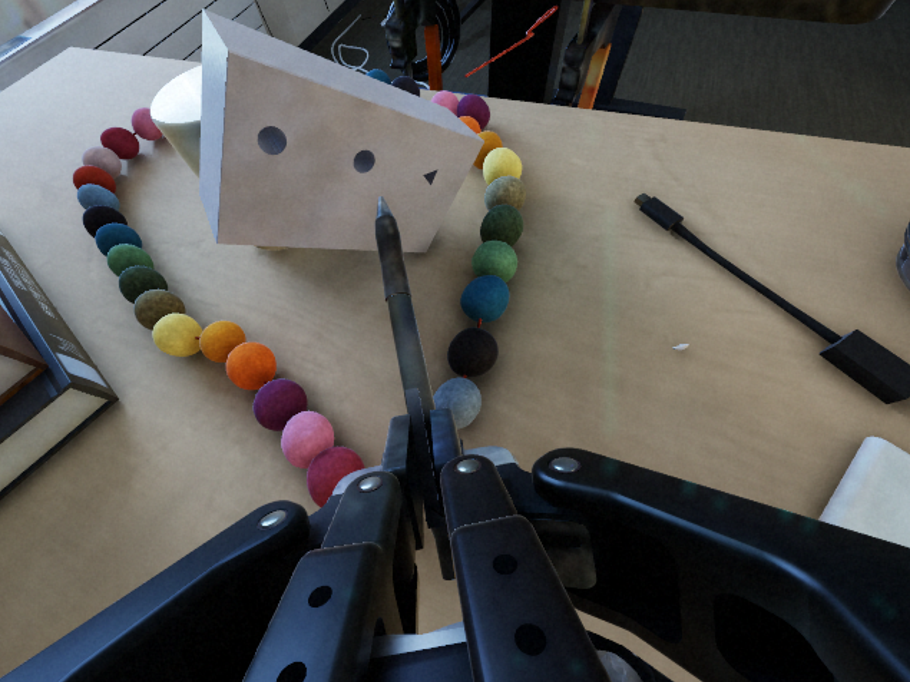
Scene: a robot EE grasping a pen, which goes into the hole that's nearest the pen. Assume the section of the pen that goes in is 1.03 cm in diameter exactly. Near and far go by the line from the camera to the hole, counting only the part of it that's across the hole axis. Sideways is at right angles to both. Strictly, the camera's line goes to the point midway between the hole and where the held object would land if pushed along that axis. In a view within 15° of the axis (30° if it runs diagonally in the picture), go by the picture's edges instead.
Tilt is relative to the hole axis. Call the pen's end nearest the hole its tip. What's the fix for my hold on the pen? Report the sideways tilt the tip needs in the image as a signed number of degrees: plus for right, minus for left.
-21°
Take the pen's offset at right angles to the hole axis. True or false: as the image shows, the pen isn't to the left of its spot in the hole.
False
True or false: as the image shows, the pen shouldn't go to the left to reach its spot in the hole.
True
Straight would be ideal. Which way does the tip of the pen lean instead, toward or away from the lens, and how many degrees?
Toward the lens, 2°
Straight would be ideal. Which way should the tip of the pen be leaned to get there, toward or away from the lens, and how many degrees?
Away from the lens, 2°
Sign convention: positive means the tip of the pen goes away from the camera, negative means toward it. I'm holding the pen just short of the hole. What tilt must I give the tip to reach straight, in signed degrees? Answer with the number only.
2
